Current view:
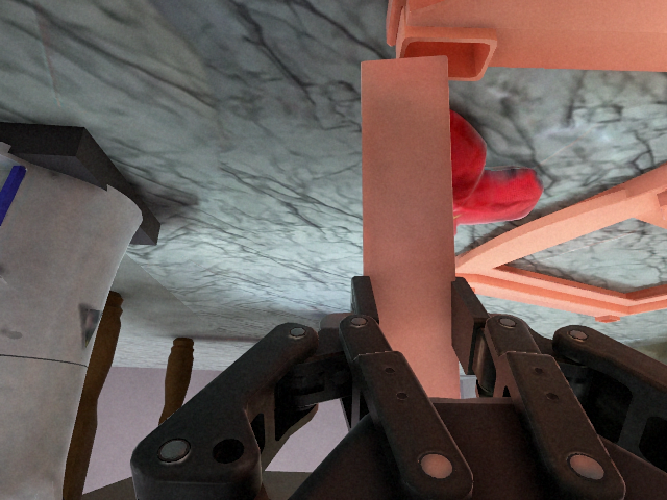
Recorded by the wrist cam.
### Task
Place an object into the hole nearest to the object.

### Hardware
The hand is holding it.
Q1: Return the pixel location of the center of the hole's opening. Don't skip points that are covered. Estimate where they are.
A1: (444, 60)

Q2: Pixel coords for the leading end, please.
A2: (402, 71)

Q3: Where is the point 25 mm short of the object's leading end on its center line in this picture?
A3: (404, 125)

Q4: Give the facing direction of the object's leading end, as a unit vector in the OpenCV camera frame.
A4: [0.00, -0.99, 0.12]

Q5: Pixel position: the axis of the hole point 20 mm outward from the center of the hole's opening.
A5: (447, 95)

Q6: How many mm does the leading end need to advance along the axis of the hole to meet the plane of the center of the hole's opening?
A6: 8.7 mm

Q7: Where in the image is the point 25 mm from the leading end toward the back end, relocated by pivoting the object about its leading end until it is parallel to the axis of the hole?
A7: (404, 117)

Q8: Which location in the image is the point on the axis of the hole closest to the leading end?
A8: (445, 75)

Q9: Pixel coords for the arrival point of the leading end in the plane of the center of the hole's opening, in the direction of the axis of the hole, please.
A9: (402, 55)

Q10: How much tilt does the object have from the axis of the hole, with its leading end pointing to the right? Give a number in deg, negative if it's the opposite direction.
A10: 1

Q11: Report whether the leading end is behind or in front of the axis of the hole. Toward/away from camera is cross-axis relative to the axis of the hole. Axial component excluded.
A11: in front

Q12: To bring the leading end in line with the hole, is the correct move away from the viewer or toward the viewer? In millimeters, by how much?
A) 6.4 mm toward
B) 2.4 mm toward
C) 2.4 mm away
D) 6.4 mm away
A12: D

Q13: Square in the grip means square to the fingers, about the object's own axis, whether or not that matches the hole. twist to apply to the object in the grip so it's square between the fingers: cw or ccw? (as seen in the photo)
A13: cw

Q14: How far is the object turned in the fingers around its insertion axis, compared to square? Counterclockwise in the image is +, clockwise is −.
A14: 8°

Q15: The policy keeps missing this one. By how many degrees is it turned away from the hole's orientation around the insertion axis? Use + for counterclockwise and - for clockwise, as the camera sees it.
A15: 7°

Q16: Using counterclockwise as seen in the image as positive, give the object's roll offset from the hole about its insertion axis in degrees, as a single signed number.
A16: 7

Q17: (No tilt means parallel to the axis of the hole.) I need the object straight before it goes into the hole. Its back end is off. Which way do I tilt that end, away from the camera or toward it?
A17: Toward the camera.

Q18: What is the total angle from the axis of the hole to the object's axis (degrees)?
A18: 15
